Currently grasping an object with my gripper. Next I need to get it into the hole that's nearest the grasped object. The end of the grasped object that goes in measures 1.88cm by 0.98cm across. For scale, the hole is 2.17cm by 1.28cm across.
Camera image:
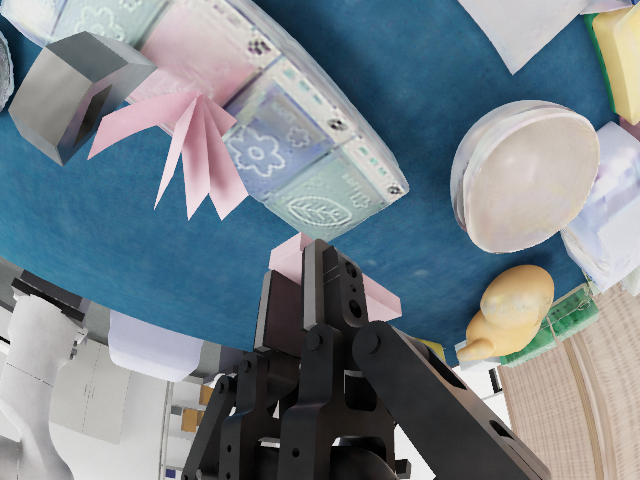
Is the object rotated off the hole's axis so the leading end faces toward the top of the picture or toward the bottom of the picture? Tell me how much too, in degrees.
1° down

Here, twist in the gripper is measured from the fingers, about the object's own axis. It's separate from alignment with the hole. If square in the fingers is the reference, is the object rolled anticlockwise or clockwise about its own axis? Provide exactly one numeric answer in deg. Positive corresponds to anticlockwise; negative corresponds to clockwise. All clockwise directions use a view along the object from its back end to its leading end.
5

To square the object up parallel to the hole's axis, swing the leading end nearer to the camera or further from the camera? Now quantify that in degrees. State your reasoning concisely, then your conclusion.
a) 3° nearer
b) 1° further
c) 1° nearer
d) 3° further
Leading end at (284, 250)
50 mm back along its center line: (360, 295)
If it were straight, that would be at (355, 295)
The difference has a component of 3.6 px nearer to the camera
At about 1.47 px/mm, that's 3.6 / 1.47 = 2.4 mm
Its back end leans asin(2.4 / 50) = 3° that way, so its leading end points further from the camera
Answer: a
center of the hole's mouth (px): (92, 114)
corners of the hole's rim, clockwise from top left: (92, 96), (114, 81), (92, 129), (72, 148)
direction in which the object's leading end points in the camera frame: [-0.69, -0.48, -0.55]
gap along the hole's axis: 87.8 mm
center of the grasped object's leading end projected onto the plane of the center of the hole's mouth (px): (89, 116)
